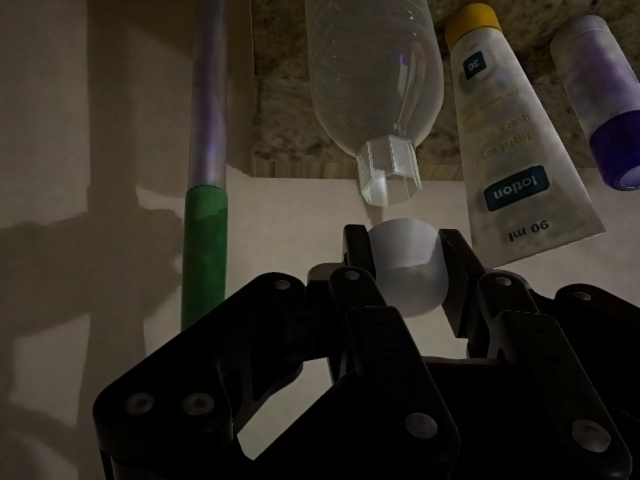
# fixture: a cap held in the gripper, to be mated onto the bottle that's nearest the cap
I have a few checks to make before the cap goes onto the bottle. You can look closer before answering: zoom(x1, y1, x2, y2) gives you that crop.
zoom(290, 140, 530, 380)
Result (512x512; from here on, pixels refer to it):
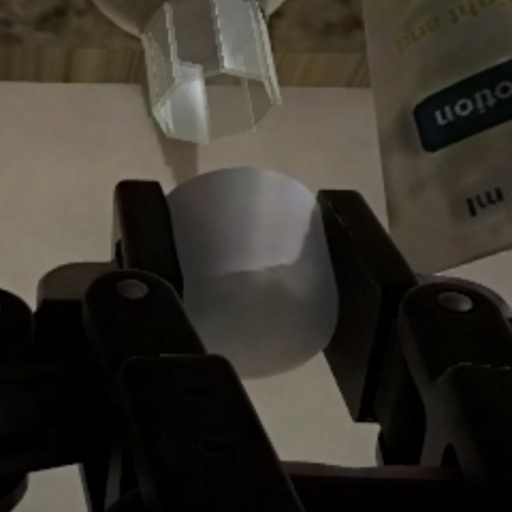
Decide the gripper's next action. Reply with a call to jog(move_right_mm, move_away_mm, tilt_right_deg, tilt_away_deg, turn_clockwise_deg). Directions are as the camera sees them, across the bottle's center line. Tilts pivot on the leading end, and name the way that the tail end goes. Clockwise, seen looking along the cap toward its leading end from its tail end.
jog(-0.1, 1.8, 0, 15, 0)
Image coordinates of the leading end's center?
[234, 229]
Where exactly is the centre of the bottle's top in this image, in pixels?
[216, 108]
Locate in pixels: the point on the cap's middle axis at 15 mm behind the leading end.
[245, 298]
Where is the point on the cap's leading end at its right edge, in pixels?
[323, 217]
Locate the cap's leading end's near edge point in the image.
[225, 166]
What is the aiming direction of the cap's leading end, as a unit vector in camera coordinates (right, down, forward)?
[0.01, -0.70, 0.71]
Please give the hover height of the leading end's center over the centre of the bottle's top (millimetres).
26.1
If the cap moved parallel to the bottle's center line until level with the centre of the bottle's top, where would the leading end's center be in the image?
[215, 102]
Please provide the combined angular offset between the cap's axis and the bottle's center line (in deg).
15
